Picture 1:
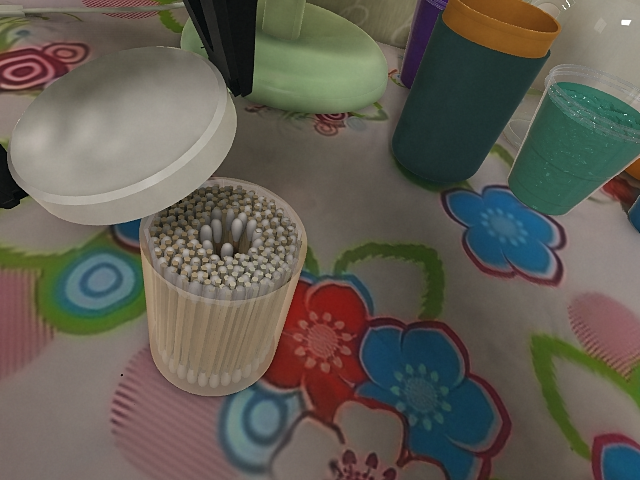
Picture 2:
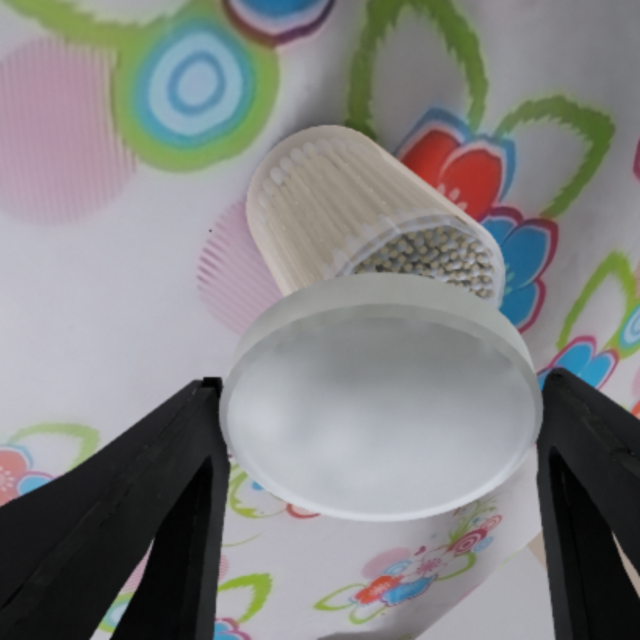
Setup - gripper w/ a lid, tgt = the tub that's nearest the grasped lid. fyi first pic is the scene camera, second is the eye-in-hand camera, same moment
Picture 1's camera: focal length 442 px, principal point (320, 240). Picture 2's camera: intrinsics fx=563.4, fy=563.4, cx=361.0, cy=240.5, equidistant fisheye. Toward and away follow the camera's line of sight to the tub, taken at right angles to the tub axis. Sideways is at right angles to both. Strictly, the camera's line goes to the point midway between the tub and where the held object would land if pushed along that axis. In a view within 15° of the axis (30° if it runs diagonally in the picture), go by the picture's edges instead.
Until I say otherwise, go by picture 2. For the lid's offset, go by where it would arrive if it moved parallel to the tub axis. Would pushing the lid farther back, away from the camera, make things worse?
No

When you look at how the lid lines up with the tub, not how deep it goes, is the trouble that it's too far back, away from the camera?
No

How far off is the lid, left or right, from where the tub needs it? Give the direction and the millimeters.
17 mm left

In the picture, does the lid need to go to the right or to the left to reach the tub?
It needs to go to the right.

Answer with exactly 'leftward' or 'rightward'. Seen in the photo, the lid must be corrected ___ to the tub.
rightward

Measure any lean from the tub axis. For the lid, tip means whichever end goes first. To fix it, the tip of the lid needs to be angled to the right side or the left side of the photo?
It needs to be angled to the left side.

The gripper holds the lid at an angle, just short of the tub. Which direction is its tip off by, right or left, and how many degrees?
Right, 21 degrees
